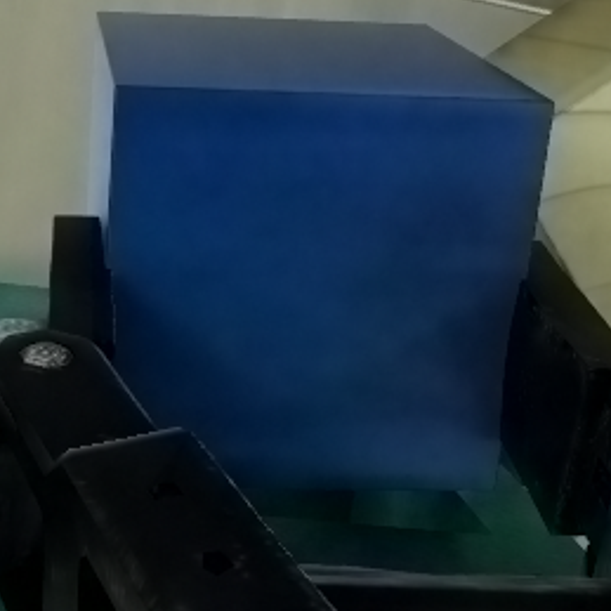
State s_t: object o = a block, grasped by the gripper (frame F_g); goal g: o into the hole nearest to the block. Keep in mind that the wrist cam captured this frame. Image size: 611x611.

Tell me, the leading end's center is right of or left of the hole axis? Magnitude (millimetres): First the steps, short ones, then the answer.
Leading end at [263, 397], hole at [253, 438]
Gap along the axis ≈ 6.6 mm
Pushed straight in, it lands at [256, 439]
Its miss has a component of 3.3 px right
Scale that way ≈ 6.82 px/mm
Offset = 3.3 / 6.82 = 0.5 mm
=> right, 0.5 mm
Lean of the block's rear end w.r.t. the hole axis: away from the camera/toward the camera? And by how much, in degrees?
toward, 8°
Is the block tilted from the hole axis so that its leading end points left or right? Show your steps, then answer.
Leading end at [263, 397]
50 mm back along its center line: [294, 64]
If it were straight, that would be at [319, 60]
The difference has a component of 24.1 px left
At about 7.31 px/mm, that's 24.1 / 7.31 = 3.3 mm
Its rear end leans asin(3.3 / 50) = 4° that way, so its leading end points right
=> right
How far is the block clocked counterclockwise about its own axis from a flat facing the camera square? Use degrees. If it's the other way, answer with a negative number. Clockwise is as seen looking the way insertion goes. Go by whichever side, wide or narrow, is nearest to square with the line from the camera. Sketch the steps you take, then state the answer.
Across its leading end, its midline runs from [87, 394] to [436, 400]
Square to the camera, that would run from [89, 377] to [443, 418]
So it's rolled about 12° counterclockwise
=> 12
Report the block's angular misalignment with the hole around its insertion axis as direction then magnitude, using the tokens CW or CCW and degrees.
CW 2
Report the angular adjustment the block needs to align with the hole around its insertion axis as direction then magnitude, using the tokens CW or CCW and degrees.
CCW 2
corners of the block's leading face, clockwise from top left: [81, 323], [390, 329], [496, 492], [94, 488]
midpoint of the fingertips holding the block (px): [287, 284]
